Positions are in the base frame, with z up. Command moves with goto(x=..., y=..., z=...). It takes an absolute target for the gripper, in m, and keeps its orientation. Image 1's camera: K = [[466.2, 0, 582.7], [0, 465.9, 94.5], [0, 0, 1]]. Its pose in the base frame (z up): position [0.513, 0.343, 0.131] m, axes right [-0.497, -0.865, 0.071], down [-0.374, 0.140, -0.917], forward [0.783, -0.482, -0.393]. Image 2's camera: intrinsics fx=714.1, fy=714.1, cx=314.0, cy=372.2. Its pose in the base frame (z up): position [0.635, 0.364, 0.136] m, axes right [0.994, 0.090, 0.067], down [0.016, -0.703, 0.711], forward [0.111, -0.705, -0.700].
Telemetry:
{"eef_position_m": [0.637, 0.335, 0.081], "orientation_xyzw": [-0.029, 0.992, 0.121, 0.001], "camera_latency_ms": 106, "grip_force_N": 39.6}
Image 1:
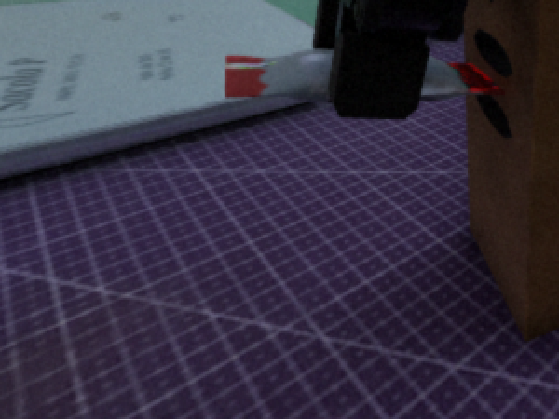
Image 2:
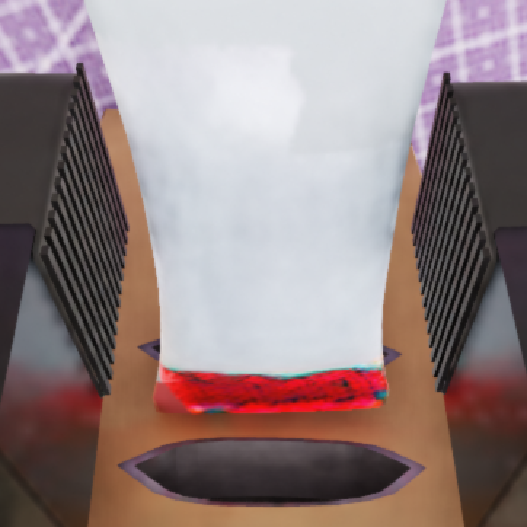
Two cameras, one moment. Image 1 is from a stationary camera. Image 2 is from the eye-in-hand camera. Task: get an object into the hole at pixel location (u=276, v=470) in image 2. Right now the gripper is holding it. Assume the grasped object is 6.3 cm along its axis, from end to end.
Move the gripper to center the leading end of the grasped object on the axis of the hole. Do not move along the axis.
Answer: goto(x=0.637, y=0.335, z=0.089)

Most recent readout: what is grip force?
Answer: 39.6 N
